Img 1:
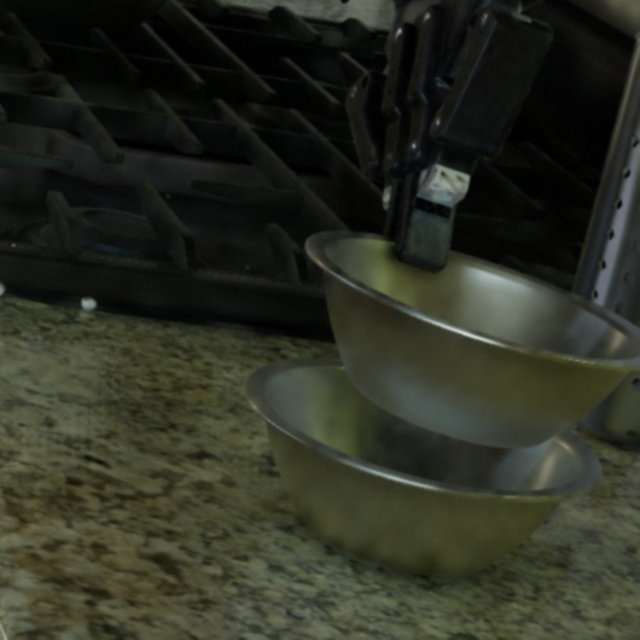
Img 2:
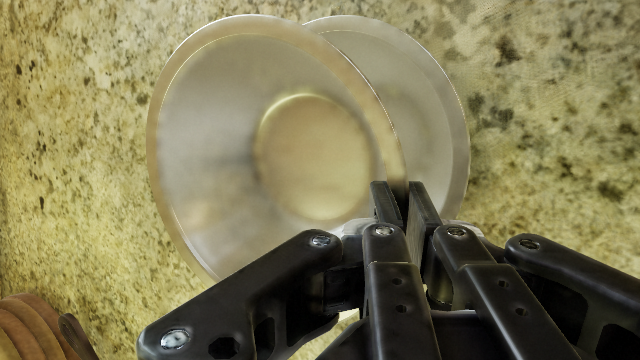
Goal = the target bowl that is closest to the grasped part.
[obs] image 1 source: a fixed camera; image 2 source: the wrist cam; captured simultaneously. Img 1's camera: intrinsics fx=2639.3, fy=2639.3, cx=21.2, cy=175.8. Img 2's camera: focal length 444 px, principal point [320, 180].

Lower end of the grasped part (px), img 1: [444, 412]
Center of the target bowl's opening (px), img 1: [422, 423]
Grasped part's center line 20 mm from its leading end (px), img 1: [460, 364]
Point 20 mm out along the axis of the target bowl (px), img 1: [434, 375]
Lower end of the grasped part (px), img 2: [311, 160]
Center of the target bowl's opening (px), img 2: [333, 154]
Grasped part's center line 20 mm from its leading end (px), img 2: [290, 169]
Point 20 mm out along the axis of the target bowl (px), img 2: [314, 158]
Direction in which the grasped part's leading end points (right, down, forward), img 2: [0.51, -0.25, 0.82]
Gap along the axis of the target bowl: 8 mm
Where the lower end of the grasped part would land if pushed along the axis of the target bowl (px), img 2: [320, 158]
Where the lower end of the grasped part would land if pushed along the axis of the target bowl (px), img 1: [439, 432]

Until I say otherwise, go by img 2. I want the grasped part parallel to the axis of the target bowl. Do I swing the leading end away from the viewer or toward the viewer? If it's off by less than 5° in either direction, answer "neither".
neither

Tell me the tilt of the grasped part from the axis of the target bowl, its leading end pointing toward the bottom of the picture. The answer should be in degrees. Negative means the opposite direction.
-5

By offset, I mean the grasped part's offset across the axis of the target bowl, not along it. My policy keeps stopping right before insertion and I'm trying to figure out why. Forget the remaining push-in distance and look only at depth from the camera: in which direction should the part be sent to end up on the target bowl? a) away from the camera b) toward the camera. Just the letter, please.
b

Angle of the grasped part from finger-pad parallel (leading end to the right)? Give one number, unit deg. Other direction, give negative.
30

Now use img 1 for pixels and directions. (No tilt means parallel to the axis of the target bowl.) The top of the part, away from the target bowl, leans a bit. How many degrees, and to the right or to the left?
4° to the right

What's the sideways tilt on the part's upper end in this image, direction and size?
Right, 4°
